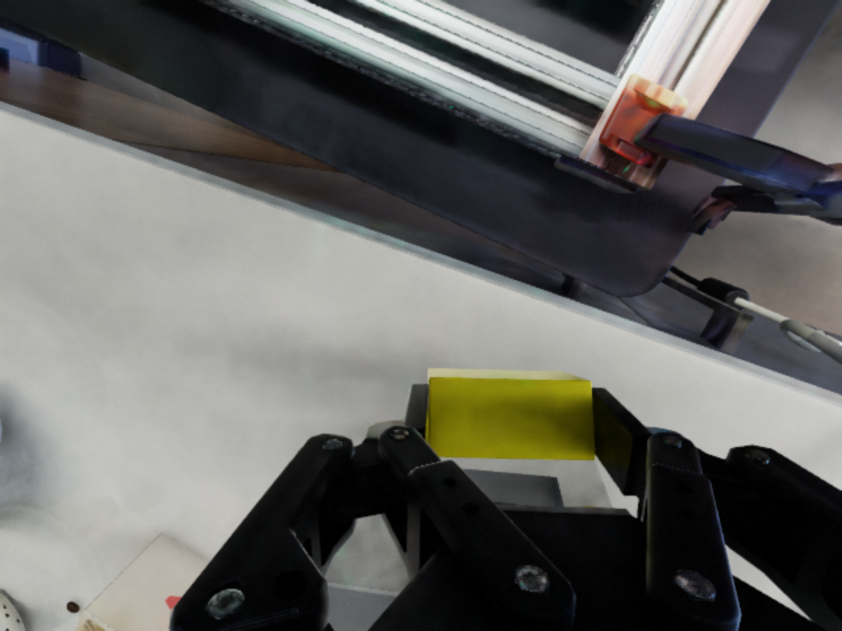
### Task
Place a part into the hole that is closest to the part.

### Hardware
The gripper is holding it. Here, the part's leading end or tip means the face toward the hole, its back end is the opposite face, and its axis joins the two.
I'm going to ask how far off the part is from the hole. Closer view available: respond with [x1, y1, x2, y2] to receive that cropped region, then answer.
[340, 290, 670, 620]
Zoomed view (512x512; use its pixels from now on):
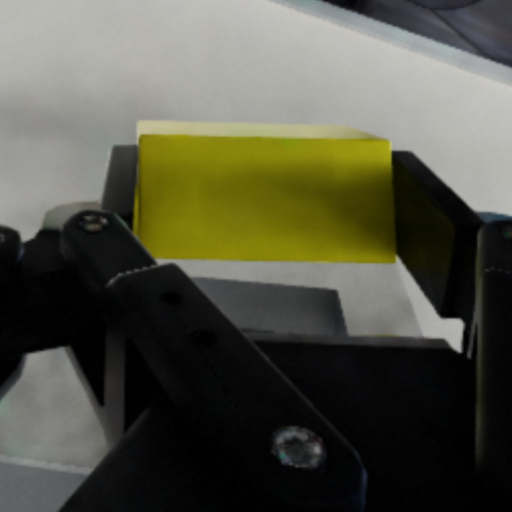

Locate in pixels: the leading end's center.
x=254, y=243

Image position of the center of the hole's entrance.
x=233, y=313

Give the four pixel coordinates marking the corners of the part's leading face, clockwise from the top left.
x=136, y=224, x=355, y=230, x=398, y=266, x=135, y=259

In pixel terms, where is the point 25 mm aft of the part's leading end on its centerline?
x=256, y=146

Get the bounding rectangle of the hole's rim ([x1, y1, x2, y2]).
[118, 271, 355, 366]

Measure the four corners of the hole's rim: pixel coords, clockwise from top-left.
x=136, y=271, x=338, y=289, x=355, y=366, x=118, y=340

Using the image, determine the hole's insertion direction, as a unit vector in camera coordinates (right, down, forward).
[0.03, 0.96, 0.28]

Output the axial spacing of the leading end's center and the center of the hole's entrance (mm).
31.6 mm

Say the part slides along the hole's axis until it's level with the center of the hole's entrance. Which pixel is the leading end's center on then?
x=251, y=345

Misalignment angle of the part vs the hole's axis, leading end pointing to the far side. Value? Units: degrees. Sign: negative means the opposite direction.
-17

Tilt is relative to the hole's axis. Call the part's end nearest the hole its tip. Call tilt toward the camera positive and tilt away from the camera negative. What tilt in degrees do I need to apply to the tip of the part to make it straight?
-17°

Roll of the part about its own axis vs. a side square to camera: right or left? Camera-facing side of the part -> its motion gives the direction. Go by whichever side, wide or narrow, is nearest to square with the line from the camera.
Right

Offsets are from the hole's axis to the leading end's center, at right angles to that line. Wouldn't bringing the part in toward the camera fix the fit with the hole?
No

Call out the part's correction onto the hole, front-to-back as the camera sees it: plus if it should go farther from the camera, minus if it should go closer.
+11.4 mm

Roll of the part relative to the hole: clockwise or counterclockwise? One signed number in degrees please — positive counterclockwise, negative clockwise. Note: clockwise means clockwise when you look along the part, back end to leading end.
+9

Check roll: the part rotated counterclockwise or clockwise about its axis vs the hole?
Counterclockwise

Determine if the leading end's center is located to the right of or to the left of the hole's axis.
Right
